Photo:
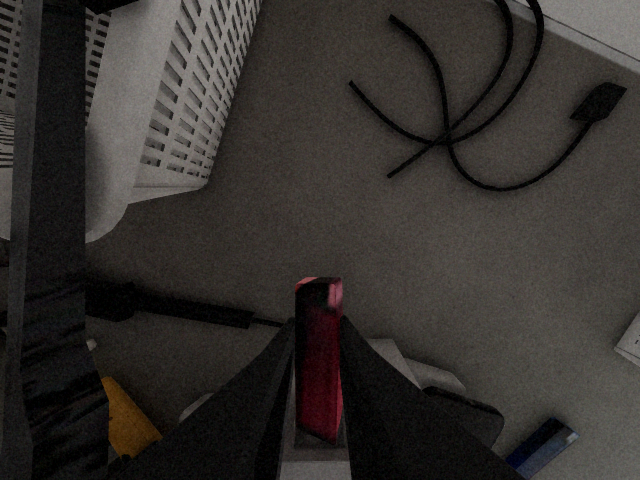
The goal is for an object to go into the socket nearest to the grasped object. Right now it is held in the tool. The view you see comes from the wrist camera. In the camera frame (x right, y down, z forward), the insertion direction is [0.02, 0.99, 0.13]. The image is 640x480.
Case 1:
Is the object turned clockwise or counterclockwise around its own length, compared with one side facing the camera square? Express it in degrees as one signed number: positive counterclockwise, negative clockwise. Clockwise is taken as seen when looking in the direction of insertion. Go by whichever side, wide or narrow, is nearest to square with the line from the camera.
-25
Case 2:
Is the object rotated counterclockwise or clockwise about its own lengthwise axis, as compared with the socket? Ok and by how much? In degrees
24° clockwise
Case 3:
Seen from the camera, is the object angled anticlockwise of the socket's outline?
No
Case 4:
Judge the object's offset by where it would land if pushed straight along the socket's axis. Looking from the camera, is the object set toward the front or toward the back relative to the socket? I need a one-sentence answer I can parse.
It is set toward the front.
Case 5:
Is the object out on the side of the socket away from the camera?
No
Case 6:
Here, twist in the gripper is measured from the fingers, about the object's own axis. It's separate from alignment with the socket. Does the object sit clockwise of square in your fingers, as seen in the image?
Yes
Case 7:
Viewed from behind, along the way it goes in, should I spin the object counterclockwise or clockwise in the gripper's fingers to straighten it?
counterclockwise
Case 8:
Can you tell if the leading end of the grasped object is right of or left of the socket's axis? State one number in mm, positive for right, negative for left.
-0.1
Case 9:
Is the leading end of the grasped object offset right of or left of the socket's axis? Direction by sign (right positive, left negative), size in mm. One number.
-0.1
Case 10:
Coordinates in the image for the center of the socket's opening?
(319, 432)
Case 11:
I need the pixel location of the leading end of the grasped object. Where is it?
(318, 428)
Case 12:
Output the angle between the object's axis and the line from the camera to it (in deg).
40
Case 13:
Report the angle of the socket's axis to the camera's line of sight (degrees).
39
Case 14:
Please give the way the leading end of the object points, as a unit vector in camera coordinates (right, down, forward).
[0.01, 0.99, 0.14]
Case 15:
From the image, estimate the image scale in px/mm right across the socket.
1.9
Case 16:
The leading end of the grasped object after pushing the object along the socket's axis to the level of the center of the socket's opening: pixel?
(319, 436)
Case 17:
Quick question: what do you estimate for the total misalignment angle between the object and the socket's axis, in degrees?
0
